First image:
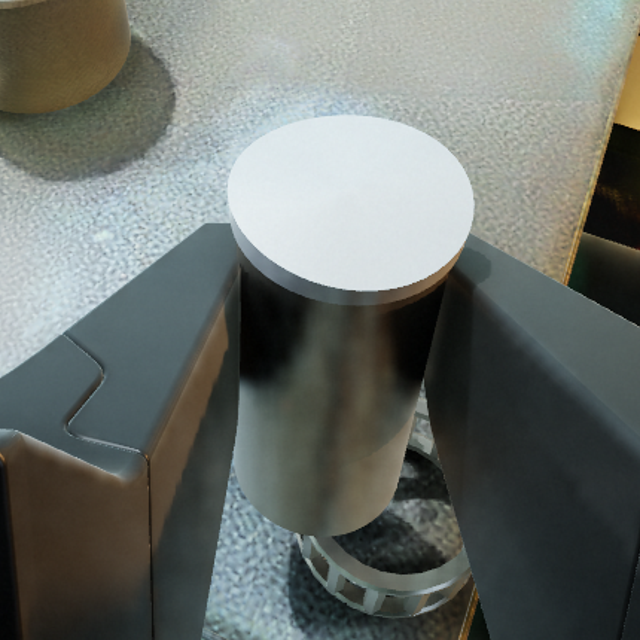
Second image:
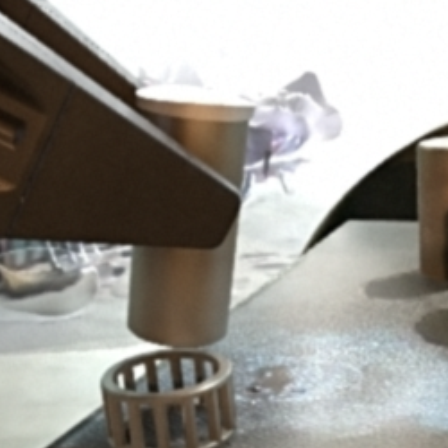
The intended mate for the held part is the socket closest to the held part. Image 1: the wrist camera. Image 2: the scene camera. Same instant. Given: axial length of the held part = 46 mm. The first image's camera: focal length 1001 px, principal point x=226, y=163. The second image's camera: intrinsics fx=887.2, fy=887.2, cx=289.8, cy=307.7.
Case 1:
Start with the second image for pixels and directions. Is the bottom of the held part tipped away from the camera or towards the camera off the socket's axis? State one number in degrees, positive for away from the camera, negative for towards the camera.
3
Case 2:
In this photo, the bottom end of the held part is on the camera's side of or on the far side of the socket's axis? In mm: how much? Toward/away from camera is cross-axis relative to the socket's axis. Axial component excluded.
Far side, 9.7 mm
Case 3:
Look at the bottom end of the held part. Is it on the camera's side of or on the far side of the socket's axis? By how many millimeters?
Far side, 9.7 mm
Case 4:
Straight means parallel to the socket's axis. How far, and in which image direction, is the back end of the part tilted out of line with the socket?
10° to the right
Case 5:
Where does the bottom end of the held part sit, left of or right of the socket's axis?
Right
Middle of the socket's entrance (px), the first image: x=397, y=486
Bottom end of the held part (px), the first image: x=316, y=459
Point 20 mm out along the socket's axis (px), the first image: x=417, y=426
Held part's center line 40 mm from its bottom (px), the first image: x=344, y=234
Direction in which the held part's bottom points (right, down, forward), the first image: [0.00, 0.72, 0.69]
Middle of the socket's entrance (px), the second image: x=166, y=370
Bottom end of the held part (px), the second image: x=177, y=329
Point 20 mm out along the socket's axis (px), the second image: x=154, y=268
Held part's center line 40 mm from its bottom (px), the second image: x=194, y=127
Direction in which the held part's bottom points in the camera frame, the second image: [-0.12, 0.94, 0.33]
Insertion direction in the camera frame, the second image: [0.07, 0.95, 0.31]
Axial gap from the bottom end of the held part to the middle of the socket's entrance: 4.6 mm
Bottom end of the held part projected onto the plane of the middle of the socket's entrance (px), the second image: x=179, y=351
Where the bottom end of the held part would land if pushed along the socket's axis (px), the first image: x=314, y=472
